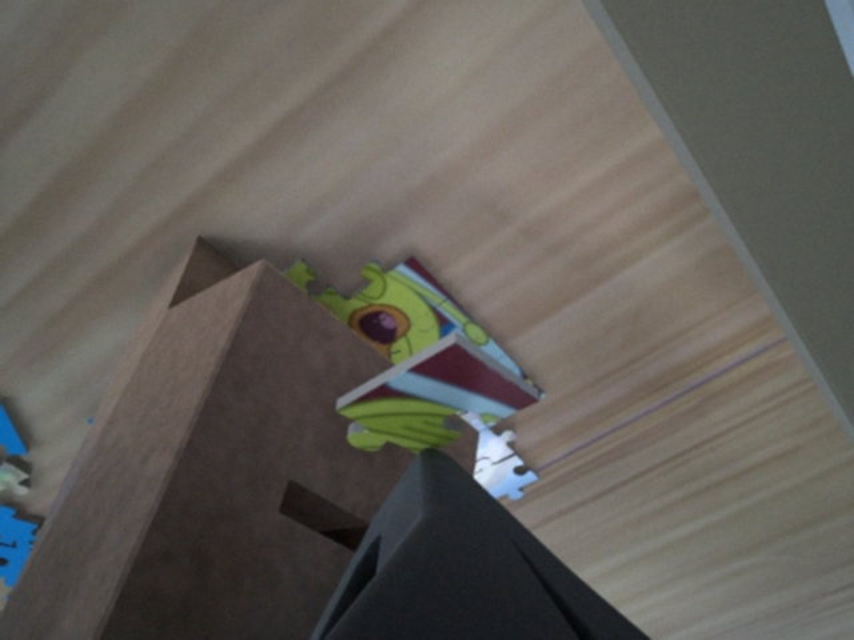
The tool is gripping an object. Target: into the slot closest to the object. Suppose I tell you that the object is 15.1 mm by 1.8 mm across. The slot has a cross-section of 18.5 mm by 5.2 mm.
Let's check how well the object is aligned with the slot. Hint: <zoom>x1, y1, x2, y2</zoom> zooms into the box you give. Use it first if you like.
<zoom>60, 160, 540, 640</zoom>
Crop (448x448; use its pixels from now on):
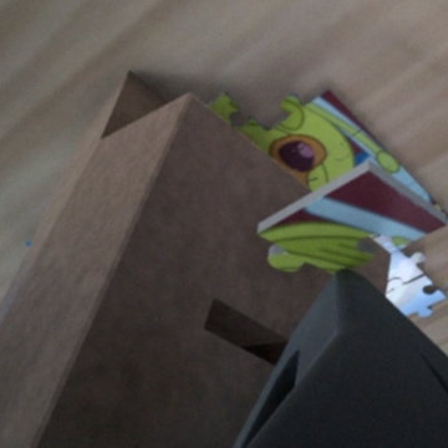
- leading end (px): (275, 262)
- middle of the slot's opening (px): (250, 335)
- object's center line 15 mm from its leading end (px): (350, 224)
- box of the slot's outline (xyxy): [203, 297, 291, 370]
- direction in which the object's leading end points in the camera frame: [-0.72, 0.44, 0.54]
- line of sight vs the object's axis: 47°
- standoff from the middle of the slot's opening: 14.5 mm
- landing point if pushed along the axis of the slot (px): (212, 277)
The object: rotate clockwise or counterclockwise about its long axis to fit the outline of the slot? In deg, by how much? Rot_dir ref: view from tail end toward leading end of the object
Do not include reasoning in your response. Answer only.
3° clockwise
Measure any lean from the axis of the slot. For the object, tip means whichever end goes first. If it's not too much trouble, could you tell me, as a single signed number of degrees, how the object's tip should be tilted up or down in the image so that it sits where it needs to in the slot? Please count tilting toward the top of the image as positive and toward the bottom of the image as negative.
+10°
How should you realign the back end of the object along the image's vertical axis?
Tilt it down
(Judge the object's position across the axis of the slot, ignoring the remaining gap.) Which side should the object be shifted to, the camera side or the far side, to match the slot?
The far side, 6.3 mm.
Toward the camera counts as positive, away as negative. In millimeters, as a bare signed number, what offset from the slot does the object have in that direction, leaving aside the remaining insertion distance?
6.3
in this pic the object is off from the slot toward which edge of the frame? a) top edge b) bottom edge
a
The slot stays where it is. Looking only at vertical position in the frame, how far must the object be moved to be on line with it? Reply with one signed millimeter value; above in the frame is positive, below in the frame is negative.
-10.1 mm
